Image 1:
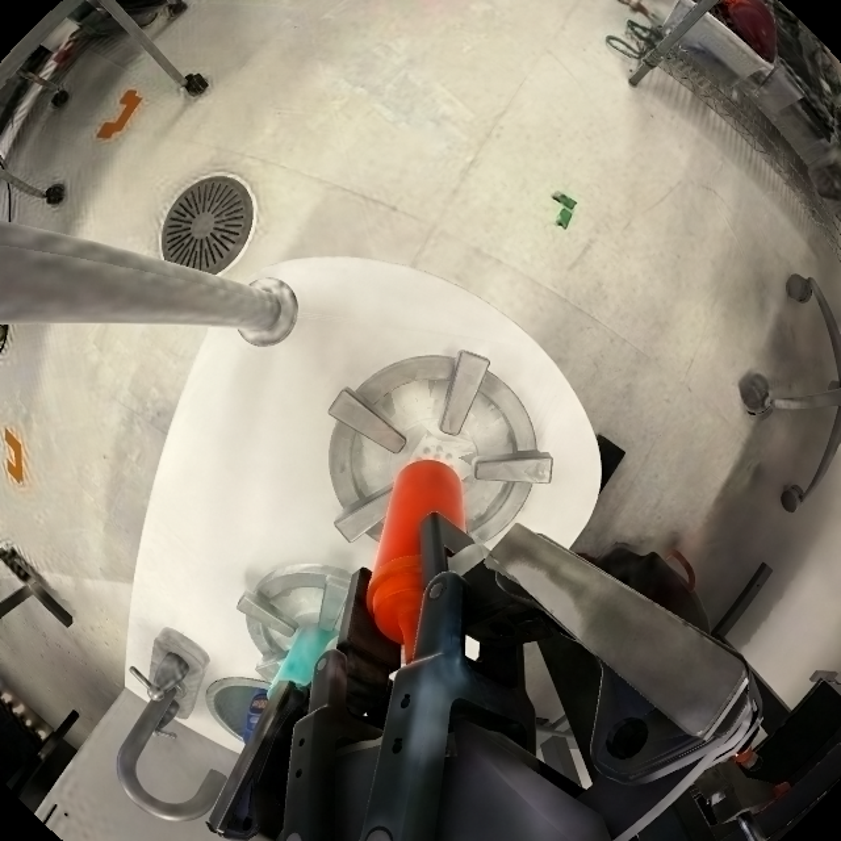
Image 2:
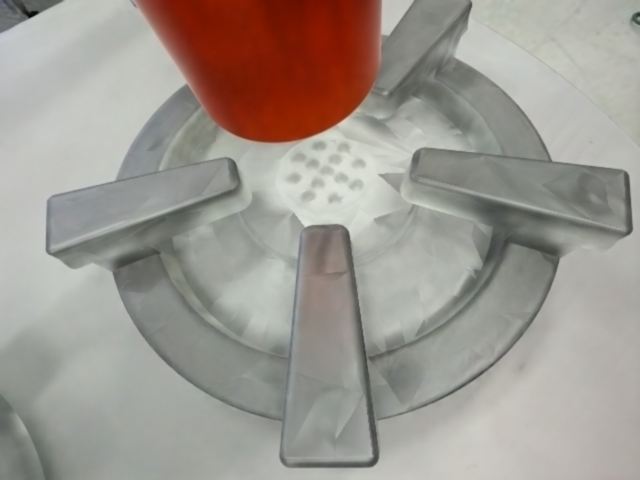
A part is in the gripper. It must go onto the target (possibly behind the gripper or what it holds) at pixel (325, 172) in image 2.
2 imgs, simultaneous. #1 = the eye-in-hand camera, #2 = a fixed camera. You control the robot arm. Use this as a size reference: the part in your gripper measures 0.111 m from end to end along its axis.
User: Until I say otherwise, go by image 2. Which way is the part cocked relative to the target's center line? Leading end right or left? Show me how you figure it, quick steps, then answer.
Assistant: Leading end at (287, 68)
10 mm back along its center line: (273, 19)
If it were straight, that would be at (277, 15)
The difference has a component of 4.6 px left
At about 5.99 px/mm, that's 4.6 / 5.99 = 0.8 mm
Its rear end leans asin(0.8 / 10) = 5° that way, so its leading end points right
Answer: Right
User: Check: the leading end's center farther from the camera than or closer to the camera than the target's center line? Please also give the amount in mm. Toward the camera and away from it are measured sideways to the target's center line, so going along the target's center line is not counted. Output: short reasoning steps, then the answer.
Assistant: Image 2: leading end at (287, 68), target at (325, 172)
Image 1: leading end at (427, 490), target at (434, 465)
Let g be the gap along the axis, d the offset away from image 2's camera, and s the offset to the right in image 2
s ≈ -5.4 mm
In image 2 it looks 20.5 mm out along the axis: 0.58 g + 0.81 d + 0.04 s = 20.5
In image 1 it looks 12.4 mm out along the axis: 0.3 g - 0.92 d - 0.26 s = 12.4
Solving: g = 36.0 mm, d = -0.2 mm
Answer: Closer, 0.2 mm
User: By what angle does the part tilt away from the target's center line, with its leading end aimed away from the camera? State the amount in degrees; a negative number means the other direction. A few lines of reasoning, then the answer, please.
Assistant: Leading end at (287, 68)
10 mm back along its center line: (273, 19)
If it were straight, that would be at (277, 15)
The difference has a component of 2.9 px closer to the camera
At about 3.76 px/mm, that's 2.9 / 3.76 = 0.8 mm
Its rear end leans asin(0.8 / 10) = 5° that way, so its leading end points farther from the camera
Answer: 5
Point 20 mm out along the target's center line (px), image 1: (435, 476)
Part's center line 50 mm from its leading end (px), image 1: (425, 545)
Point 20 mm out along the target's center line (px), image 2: (320, 122)
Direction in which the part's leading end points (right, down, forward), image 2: [0.14, 0.32, 0.94]
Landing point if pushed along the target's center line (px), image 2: (306, 175)
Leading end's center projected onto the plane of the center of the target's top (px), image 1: (426, 469)
